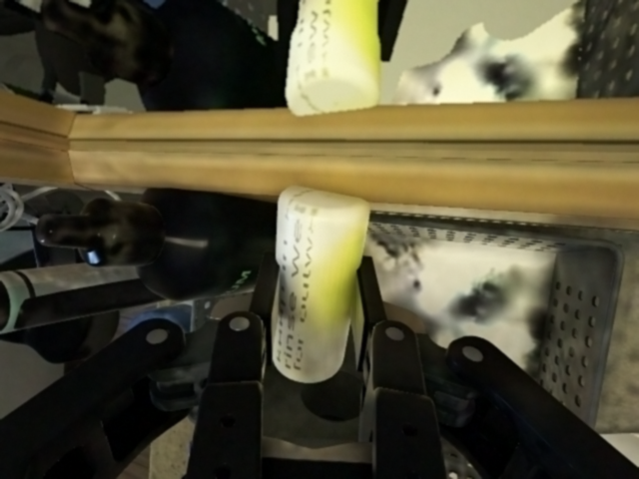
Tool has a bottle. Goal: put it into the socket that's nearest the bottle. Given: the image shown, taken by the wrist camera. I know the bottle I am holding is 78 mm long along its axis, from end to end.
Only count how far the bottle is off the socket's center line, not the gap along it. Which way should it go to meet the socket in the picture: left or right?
Right
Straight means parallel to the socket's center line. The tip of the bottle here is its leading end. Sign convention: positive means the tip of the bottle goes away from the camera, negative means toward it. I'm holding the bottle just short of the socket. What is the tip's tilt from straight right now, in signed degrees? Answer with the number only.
6
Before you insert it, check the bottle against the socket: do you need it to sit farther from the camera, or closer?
Farther
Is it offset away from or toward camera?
Toward
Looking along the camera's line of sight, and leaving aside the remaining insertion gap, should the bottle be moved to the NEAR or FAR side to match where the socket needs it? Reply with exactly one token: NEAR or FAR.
FAR
